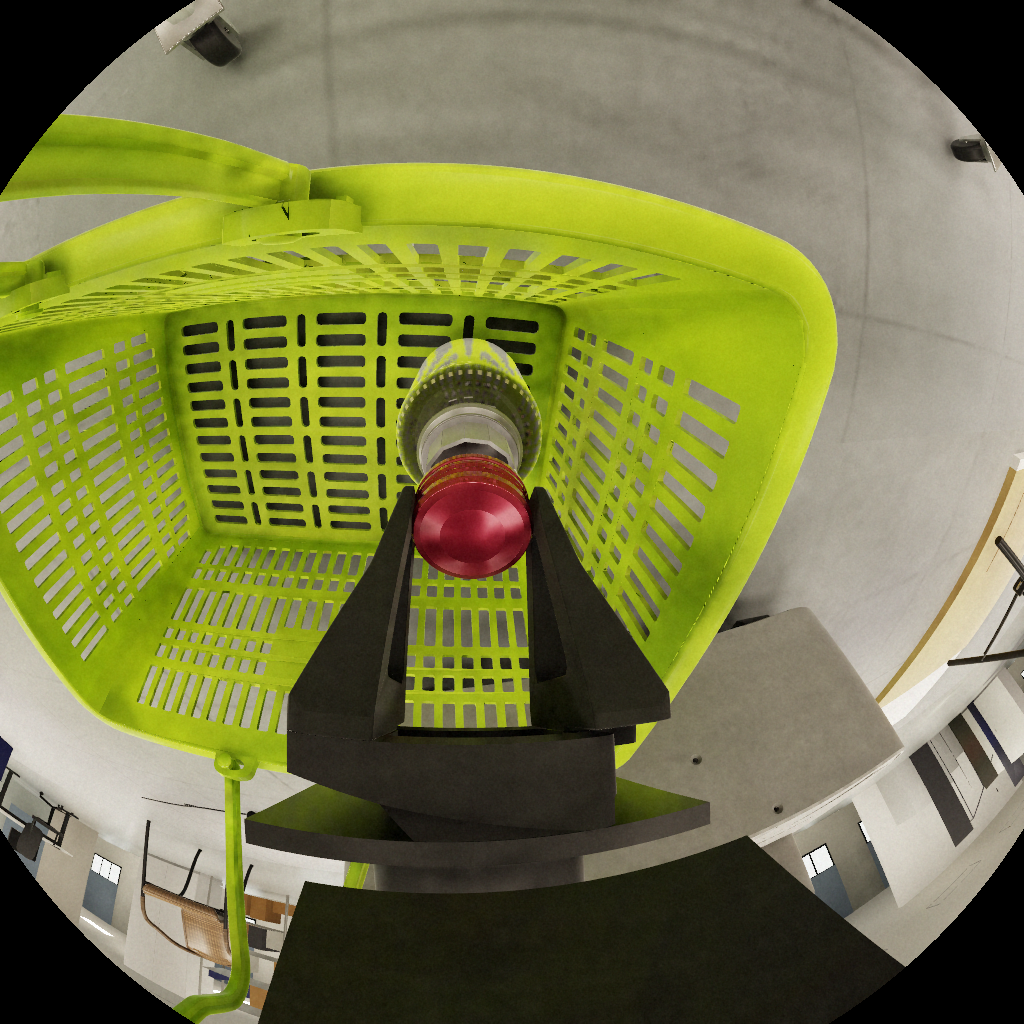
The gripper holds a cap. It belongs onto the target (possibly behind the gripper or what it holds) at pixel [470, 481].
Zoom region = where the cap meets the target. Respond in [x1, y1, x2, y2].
[380, 390, 570, 580]
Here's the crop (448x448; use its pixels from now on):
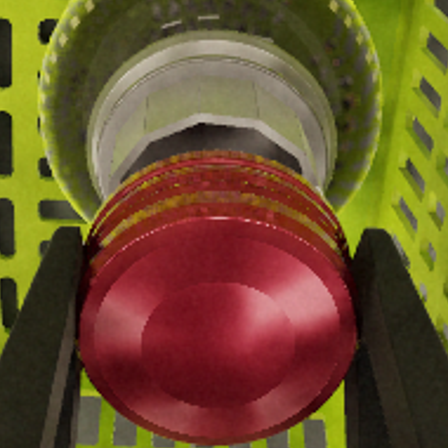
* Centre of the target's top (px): (213, 216)
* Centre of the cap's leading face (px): (214, 266)
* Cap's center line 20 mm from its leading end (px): (218, 347)
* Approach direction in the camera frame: [-0.11, -0.53, 0.84]
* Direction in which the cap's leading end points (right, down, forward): [-0.11, -0.54, 0.84]
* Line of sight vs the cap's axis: 31.4°
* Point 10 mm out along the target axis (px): (215, 249)
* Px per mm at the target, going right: 6.7
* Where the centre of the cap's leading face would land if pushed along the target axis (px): (213, 242)
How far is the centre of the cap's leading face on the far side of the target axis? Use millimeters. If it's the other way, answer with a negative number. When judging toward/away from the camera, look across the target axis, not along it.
4.6
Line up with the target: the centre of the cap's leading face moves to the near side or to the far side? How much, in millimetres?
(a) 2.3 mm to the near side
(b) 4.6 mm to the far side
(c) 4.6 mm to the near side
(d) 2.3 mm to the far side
c
